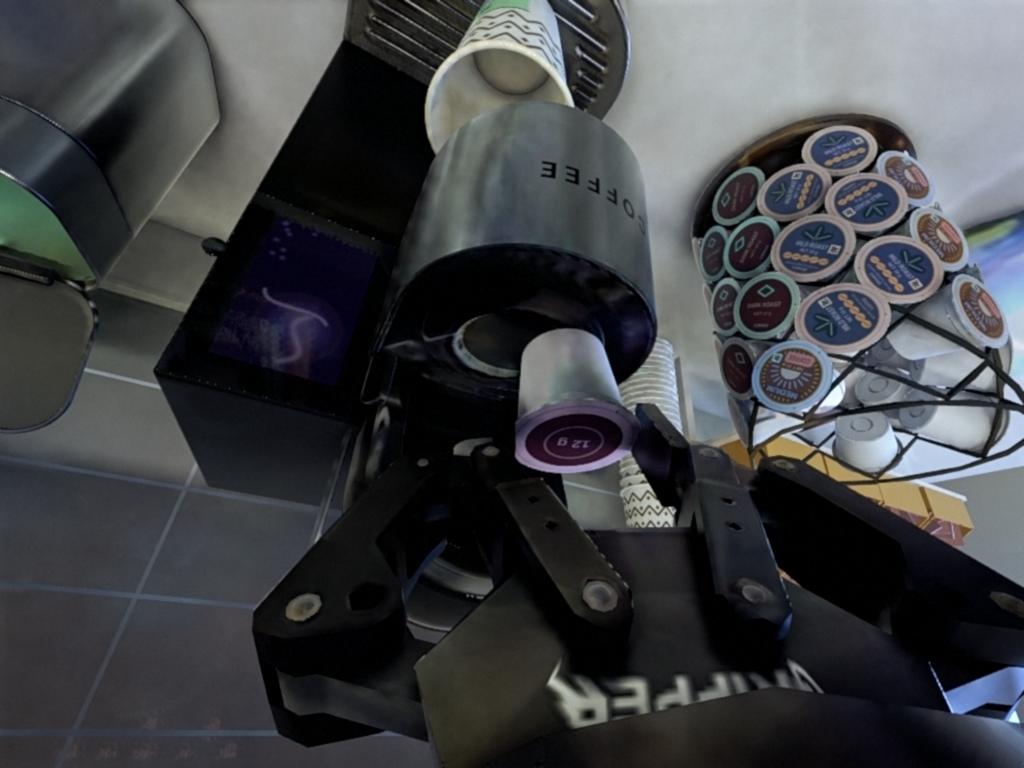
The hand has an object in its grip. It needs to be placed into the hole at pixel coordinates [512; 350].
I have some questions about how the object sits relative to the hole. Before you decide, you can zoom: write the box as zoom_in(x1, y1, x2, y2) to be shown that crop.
zoom_in(380, 90, 830, 540)
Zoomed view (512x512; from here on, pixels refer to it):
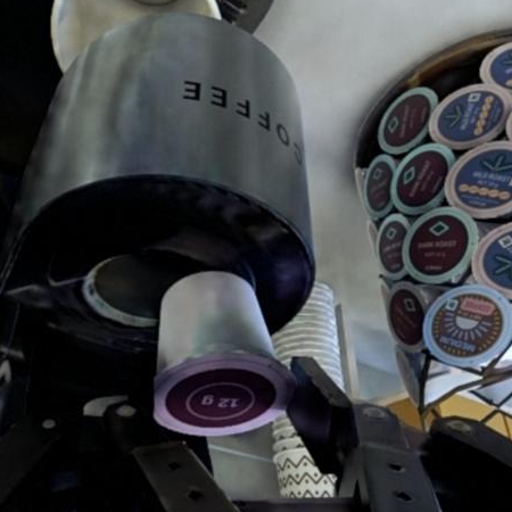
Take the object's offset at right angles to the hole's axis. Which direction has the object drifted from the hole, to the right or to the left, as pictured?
It has drifted to the right.
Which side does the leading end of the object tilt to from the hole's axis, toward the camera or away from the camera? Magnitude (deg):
Away, 10.6°
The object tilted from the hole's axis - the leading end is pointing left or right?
Left
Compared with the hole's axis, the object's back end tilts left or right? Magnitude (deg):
Right, 6.1°
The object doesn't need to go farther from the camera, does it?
Yes, it does.
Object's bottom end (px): (207, 304)
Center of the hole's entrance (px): (150, 295)
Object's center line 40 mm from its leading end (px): (219, 389)
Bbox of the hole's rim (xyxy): [84, 254, 216, 328]
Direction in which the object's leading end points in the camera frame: [-0.02, -0.77, 0.64]
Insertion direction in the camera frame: [0.08, -0.87, 0.49]
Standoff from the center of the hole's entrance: 7.2 mm
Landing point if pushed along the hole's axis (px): (208, 289)
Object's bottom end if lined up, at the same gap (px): (148, 310)
